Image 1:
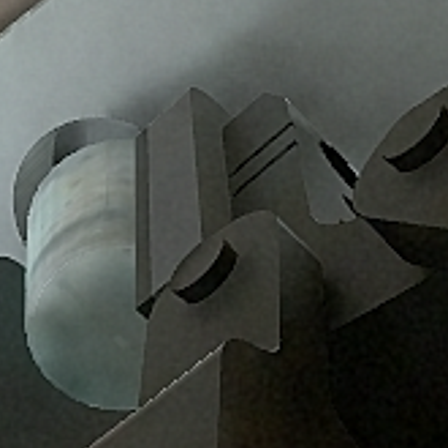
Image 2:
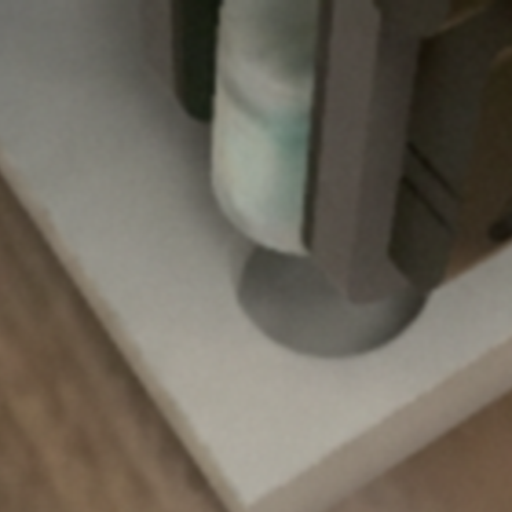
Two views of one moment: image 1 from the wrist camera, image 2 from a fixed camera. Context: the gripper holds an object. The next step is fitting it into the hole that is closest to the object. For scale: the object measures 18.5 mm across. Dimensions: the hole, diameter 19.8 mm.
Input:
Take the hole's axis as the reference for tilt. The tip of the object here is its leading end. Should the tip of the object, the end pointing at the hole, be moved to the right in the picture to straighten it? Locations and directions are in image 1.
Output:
Yes

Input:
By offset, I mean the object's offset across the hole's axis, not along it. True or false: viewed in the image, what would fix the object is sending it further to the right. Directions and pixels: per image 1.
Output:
False

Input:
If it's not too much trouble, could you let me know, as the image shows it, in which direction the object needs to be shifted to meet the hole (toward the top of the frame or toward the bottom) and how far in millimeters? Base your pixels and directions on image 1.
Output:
Toward the bottom of the frame, 2 mm

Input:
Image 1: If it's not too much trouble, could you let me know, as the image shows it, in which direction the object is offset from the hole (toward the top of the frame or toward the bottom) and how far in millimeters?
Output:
Toward the top of the frame, 2 mm

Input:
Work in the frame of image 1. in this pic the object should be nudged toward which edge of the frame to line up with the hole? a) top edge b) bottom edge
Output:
b
